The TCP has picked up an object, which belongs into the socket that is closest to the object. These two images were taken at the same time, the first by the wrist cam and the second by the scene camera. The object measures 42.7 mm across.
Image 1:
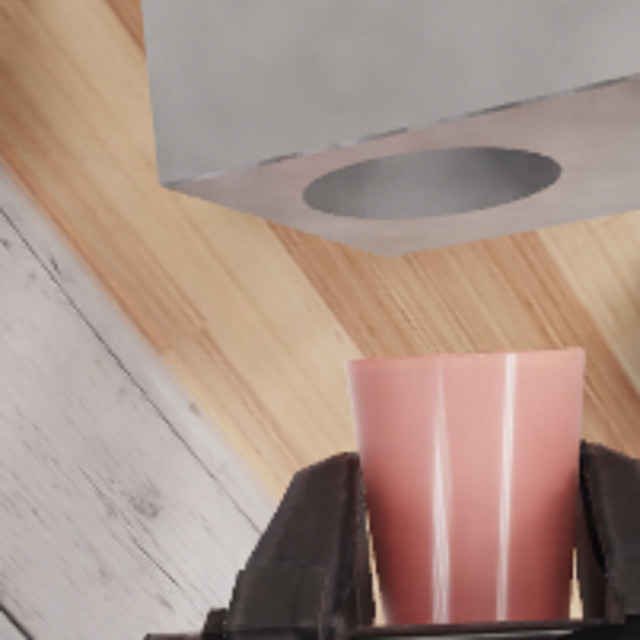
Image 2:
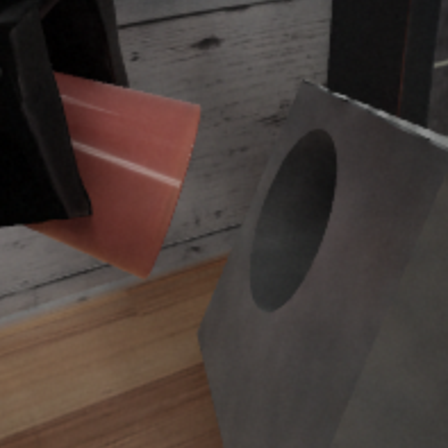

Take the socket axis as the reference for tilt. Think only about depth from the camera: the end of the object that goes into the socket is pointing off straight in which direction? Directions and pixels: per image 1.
Toward the camera
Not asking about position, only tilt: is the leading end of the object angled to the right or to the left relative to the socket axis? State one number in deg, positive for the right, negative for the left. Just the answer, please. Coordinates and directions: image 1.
3
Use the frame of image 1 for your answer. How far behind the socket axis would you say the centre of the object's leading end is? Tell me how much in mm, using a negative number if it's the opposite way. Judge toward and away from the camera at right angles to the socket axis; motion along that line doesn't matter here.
3
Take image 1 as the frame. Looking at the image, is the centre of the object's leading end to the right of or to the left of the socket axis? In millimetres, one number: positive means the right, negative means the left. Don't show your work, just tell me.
2
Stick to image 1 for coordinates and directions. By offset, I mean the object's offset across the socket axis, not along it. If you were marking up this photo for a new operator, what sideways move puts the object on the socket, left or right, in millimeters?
Left, 2 mm
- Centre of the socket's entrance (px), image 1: (432, 187)
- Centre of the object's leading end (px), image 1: (464, 353)
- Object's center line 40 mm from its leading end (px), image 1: (475, 575)
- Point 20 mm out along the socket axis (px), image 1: (444, 299)
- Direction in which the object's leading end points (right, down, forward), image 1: [-0.05, -1.00, -0.05]
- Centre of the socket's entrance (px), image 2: (289, 216)
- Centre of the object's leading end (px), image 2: (173, 189)
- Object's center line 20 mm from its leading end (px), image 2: (93, 163)
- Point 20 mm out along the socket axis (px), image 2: (215, 188)
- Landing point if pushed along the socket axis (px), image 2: (285, 232)
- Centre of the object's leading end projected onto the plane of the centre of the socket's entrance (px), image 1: (447, 190)
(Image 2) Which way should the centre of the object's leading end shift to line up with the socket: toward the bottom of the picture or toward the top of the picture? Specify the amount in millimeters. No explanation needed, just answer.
Up, 4 mm
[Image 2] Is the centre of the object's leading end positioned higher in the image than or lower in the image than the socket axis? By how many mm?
Lower, 4 mm
